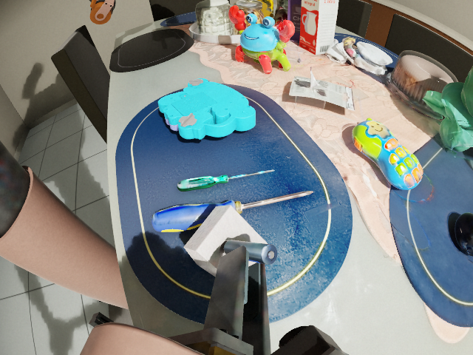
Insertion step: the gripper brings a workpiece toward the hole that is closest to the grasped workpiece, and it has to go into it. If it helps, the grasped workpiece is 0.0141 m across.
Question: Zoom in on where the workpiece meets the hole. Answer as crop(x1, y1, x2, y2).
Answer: crop(180, 200, 280, 300)
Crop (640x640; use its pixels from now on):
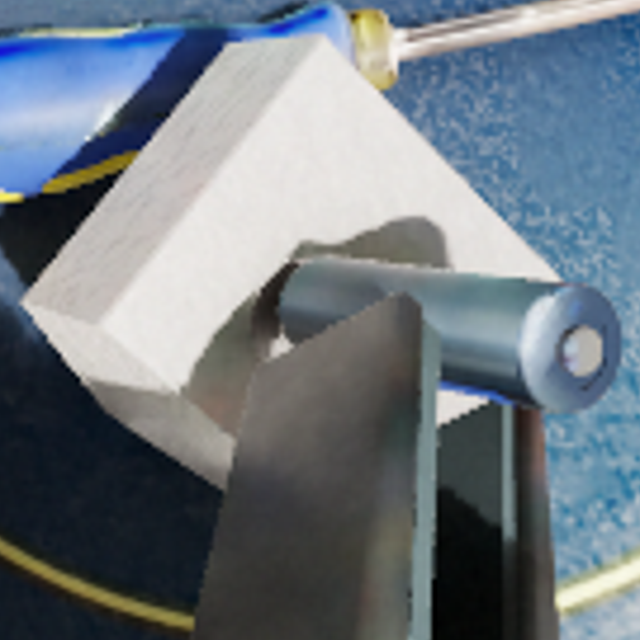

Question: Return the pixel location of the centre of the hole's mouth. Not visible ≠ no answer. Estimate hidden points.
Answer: [308, 322]

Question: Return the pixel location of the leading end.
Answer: [322, 308]

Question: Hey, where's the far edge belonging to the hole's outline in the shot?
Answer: [362, 332]

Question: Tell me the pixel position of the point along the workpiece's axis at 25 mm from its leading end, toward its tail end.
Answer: [438, 328]

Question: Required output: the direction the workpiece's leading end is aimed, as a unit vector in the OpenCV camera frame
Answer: [-0.55, 0.16, 0.82]

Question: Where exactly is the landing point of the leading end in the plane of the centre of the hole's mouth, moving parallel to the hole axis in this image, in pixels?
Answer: [311, 305]

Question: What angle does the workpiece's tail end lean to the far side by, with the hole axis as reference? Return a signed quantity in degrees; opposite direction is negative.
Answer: 0.5

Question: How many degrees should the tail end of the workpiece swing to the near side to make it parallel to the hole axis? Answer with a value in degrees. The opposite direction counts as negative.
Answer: 0.5

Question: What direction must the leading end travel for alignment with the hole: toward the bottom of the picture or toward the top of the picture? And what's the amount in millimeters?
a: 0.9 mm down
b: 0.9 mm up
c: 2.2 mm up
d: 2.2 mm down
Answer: d

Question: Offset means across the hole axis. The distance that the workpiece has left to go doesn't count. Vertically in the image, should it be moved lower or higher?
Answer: Lower
